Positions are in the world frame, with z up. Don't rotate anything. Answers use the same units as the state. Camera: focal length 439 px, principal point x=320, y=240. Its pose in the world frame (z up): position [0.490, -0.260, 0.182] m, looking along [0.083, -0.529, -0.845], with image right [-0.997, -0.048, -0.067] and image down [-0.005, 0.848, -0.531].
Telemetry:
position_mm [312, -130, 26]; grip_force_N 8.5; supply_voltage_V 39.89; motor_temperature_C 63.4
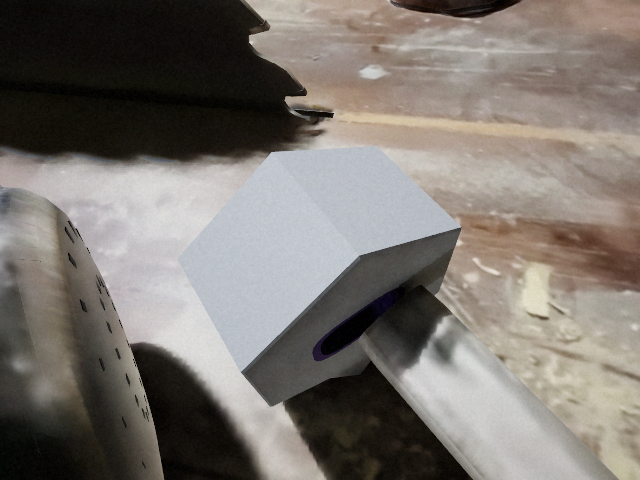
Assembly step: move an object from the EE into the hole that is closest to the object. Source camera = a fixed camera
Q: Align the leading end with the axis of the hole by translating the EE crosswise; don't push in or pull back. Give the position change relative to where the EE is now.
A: [7, 5, -2]

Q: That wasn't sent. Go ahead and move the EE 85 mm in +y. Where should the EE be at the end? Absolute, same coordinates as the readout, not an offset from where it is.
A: [312, -45, 26]

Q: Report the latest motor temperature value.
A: 63.4 C
